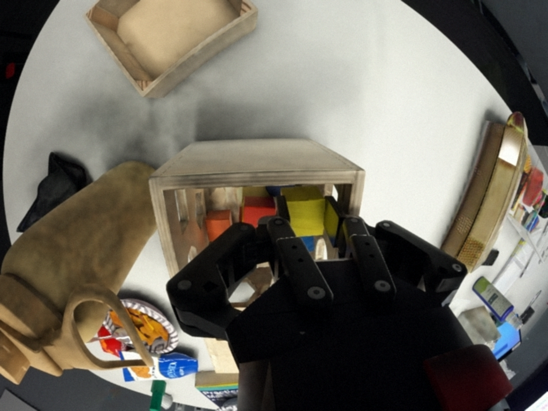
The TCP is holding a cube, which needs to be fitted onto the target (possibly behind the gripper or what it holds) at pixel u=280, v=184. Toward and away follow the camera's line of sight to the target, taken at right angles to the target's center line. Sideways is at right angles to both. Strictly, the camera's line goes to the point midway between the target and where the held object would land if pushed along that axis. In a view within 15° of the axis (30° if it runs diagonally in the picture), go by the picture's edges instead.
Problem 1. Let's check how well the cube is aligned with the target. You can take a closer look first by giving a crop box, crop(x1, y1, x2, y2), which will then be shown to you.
crop(230, 140, 330, 240)
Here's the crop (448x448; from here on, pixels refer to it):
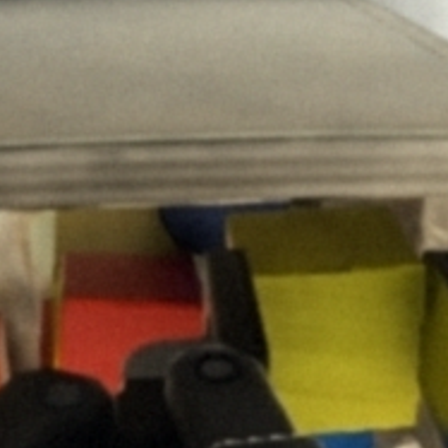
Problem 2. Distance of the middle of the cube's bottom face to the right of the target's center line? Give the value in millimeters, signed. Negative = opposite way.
7.6
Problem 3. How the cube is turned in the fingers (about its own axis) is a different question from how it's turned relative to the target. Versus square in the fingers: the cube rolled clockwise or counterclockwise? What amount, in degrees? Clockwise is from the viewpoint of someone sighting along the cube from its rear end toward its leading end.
Counterclockwise, 4°
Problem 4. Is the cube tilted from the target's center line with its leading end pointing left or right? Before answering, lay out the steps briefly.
Leading end at (308, 283)
20 mm back along its center line: (324, 334)
If it were straight, that would be at (333, 331)
The difference has a component of 8.7 px left
At about 6.05 px/mm, that's 8.7 / 6.05 = 1.4 mm
Its rear end leans asin(1.4 / 20) = 4° that way, so its leading end points right
=> Right
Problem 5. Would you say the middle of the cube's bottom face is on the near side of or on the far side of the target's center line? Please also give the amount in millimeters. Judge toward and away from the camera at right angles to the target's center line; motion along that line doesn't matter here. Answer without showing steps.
Far side, 7.9 mm
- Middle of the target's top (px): (224, 197)
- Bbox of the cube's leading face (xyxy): [225, 204, 389, 359]
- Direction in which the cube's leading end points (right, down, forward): [-0.04, -0.42, 0.91]
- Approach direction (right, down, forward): [-0.11, -0.40, 0.91]
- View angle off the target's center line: 20°
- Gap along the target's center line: 38.2 mm
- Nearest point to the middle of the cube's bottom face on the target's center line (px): (253, 266)
